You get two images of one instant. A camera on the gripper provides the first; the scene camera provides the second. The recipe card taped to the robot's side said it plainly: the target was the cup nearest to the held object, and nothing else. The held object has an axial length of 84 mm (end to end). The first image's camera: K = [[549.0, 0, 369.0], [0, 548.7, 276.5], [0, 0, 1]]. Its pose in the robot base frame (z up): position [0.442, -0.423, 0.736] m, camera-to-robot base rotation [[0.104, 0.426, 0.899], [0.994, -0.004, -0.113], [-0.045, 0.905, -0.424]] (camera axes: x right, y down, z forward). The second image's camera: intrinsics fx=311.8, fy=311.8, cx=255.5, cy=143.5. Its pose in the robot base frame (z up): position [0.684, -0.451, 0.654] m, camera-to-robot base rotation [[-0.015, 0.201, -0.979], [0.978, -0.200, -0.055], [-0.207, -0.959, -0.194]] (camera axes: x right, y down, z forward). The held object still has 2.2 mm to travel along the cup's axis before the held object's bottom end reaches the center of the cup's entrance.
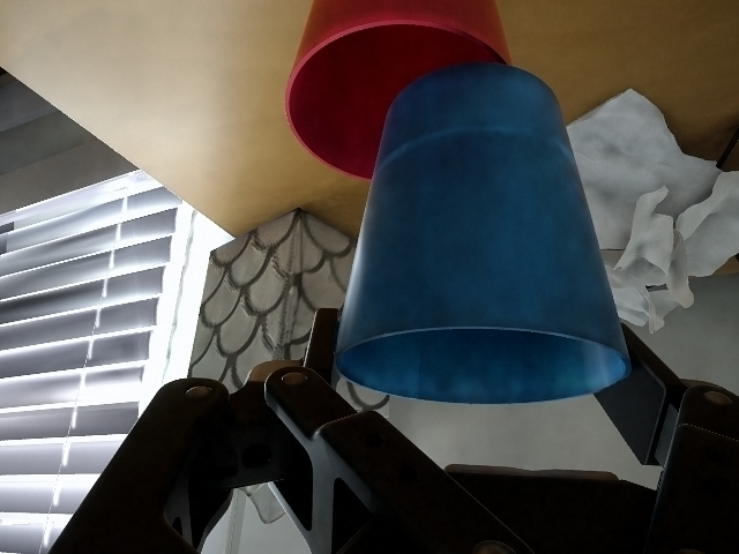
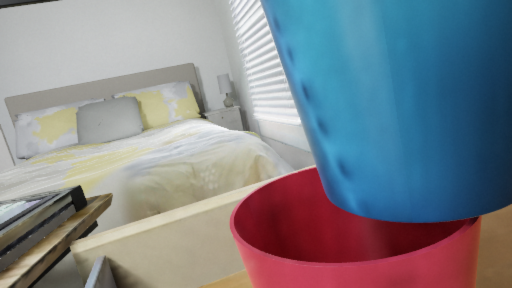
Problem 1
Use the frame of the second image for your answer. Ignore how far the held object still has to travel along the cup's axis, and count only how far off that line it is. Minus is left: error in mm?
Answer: 22.8 mm
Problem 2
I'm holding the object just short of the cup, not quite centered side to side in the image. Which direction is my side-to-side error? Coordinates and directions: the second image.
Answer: Rightward.
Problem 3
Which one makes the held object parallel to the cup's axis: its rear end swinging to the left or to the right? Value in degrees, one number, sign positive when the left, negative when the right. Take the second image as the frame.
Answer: -1
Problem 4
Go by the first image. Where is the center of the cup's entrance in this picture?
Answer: [400, 117]
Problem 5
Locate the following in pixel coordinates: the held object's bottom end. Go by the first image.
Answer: [470, 126]
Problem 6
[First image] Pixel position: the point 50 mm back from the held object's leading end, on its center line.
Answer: [472, 262]
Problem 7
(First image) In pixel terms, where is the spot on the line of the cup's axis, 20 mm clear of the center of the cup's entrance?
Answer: [399, 166]
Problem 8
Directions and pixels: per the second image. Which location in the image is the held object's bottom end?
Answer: [414, 179]
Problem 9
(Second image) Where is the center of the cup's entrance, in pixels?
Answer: [341, 196]
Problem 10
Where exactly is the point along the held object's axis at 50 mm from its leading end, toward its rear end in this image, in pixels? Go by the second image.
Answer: [392, 18]
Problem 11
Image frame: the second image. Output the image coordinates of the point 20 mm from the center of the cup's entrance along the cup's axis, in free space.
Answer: [332, 139]
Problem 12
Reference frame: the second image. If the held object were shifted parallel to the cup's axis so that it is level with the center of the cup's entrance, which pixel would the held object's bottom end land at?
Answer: [414, 186]
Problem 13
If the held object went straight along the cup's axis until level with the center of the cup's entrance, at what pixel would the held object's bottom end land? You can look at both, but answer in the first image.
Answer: [470, 121]
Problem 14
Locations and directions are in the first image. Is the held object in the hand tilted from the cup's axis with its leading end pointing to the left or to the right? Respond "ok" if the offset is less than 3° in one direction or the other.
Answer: ok
